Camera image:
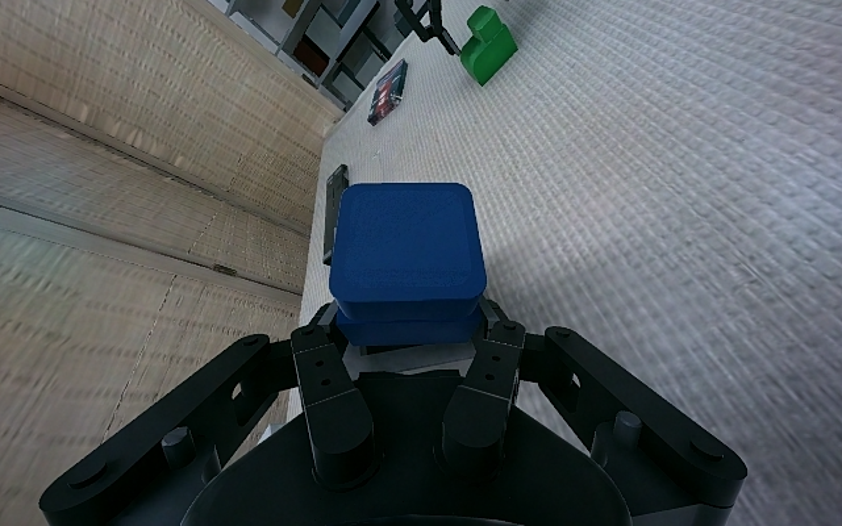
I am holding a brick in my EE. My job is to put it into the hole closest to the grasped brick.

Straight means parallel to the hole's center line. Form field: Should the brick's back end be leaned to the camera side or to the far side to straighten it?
The back end should be leaned 10° to the far side.
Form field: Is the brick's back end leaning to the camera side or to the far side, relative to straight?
The back end leans 10° to the camera side.
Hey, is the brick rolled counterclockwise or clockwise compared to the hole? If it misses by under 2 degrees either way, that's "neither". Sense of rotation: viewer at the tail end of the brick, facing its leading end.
clockwise
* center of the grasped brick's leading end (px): x=409, y=291
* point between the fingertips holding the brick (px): x=410, y=309
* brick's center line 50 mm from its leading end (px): x=408, y=245
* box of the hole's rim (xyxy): [355, 253, 474, 356]
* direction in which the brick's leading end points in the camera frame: [-0.02, 0.51, 0.86]
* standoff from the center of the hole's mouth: 8 mm
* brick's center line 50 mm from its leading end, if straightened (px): x=408, y=230
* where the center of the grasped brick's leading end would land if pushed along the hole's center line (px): x=409, y=298
